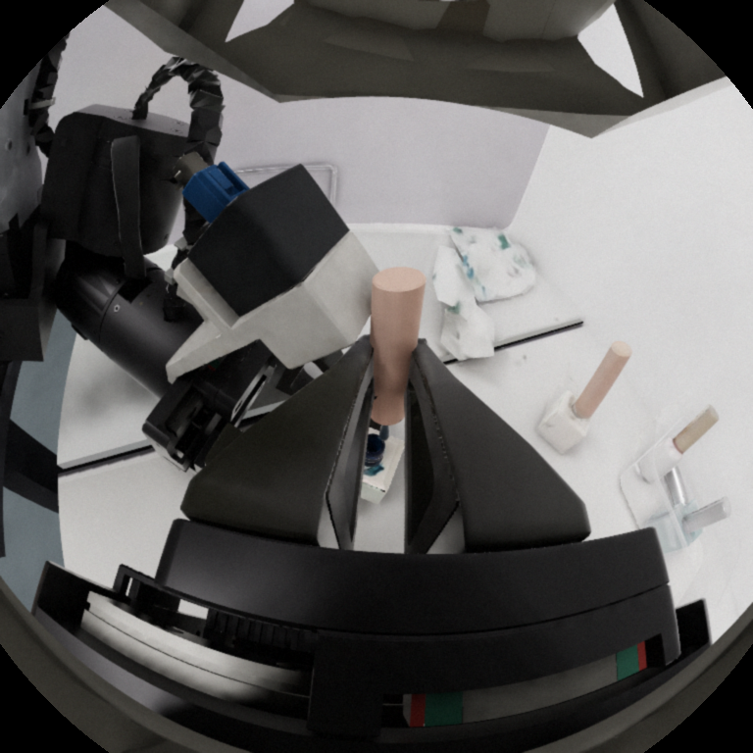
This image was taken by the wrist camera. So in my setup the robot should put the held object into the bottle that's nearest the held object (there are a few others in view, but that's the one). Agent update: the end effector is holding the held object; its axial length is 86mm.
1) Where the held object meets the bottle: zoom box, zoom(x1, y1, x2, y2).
zoom(320, 370, 420, 470)
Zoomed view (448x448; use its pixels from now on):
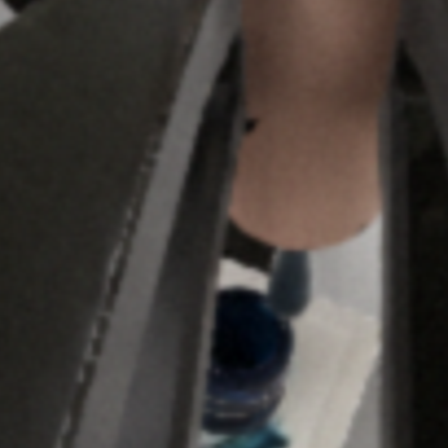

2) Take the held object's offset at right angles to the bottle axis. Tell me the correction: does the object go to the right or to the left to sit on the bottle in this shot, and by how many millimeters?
To the left, 3.5 millimeters

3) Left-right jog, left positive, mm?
3.5 mm

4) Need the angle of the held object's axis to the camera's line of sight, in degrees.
27 degrees

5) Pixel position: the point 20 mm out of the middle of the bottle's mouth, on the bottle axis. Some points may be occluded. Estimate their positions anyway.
(272, 245)

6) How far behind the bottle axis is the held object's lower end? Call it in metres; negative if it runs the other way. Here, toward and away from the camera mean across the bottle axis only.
0.0041

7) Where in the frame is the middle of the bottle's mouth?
(240, 333)

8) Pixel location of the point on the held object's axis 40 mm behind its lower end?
(312, 71)

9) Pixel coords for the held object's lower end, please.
(288, 305)

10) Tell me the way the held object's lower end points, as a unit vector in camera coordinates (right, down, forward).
[-0.03, 0.62, 0.79]

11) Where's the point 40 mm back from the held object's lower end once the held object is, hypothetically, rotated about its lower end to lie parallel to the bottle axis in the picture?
(376, 94)

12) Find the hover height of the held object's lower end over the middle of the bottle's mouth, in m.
0.0016 m
